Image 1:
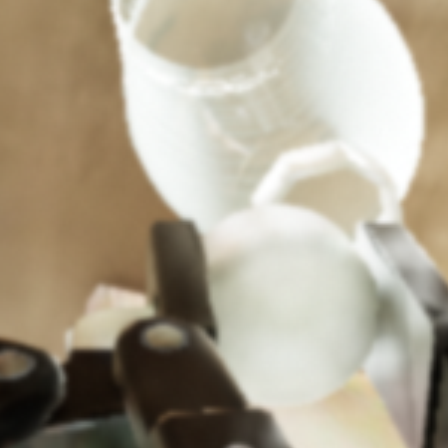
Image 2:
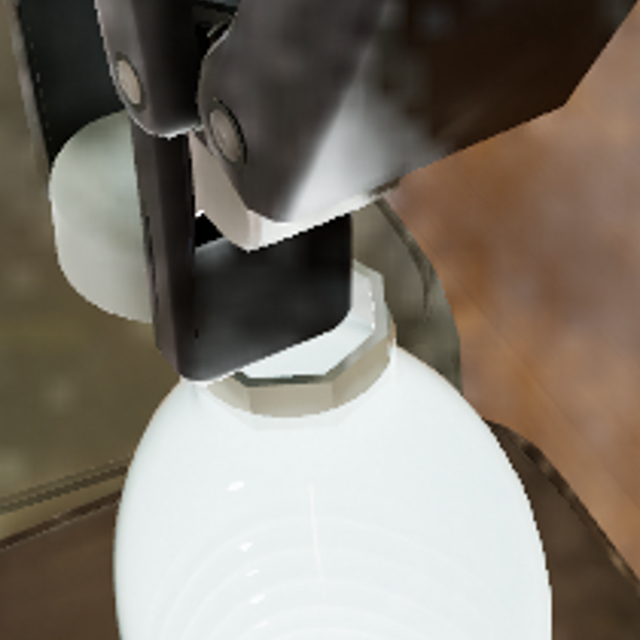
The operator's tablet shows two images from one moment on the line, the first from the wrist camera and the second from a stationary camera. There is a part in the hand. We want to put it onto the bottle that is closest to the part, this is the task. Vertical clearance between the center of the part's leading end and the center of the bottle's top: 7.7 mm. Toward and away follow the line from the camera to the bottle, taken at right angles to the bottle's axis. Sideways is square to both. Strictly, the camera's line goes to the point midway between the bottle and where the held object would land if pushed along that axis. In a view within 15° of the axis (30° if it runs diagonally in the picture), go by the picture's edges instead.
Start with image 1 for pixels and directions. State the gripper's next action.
Swing the part's back end 3.3 degrees left and 6.0 degrees farther from the camera, pivoting on its leading end. Move the part 13 mm right and 3 mm closer to the camera. Then slide it straight on.
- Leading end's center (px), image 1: (271,290)
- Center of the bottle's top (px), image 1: (332,227)
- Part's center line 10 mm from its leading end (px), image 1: (283,317)
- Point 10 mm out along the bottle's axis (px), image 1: (346,256)
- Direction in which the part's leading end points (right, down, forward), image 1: [-0.02, -0.26, 0.97]
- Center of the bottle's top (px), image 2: (285,310)
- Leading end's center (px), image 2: (178,241)
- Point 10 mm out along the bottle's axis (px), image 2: (277,252)
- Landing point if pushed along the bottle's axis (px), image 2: (187,285)
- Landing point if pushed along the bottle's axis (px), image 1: (264,267)
